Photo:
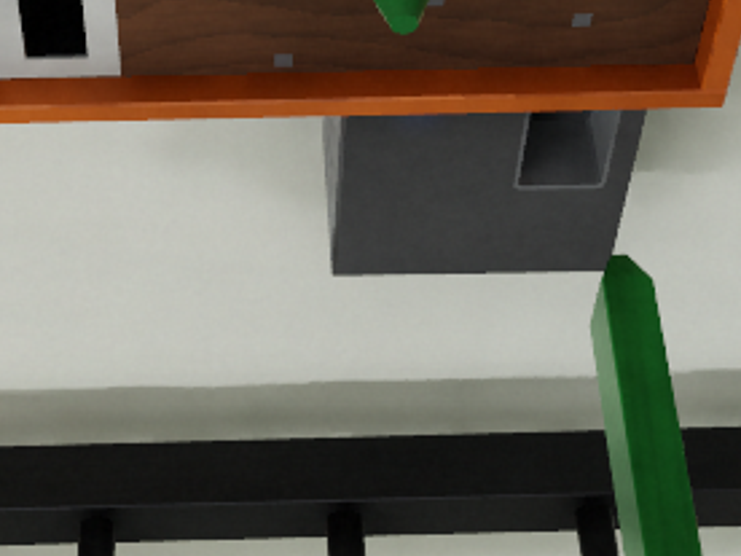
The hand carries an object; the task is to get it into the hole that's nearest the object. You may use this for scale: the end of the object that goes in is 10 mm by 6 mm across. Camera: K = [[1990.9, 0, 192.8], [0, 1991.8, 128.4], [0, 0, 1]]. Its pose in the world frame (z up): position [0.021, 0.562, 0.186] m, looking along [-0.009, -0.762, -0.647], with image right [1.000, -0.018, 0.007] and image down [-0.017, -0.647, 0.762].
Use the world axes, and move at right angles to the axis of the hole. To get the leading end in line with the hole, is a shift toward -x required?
yes
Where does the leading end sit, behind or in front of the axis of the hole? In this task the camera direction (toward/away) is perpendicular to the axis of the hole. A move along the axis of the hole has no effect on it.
in front
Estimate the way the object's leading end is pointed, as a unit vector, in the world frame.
[0.01, 0.01, -1.00]
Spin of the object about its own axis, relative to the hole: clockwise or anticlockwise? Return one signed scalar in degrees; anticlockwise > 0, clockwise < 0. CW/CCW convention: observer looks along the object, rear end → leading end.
-0.3
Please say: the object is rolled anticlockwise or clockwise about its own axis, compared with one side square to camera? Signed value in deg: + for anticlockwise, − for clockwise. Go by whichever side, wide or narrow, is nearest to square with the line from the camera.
-13.8
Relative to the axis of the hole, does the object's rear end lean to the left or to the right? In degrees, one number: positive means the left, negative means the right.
0.6
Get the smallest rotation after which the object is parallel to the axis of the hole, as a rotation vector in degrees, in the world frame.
[0, 1, 0]
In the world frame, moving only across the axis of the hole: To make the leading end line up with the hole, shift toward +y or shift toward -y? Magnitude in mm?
3 mm -y
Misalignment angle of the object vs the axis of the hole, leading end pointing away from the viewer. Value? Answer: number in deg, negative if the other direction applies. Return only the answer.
-0.2
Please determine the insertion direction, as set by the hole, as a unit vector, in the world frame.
[0.00, 0.00, -1.00]
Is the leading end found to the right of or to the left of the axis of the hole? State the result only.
right
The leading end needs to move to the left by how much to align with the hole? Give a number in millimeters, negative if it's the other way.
3
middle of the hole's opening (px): (566, 148)
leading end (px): (615, 267)
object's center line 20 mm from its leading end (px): (639, 413)
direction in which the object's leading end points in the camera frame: [0.00, -0.77, 0.64]
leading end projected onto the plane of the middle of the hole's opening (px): (591, 132)
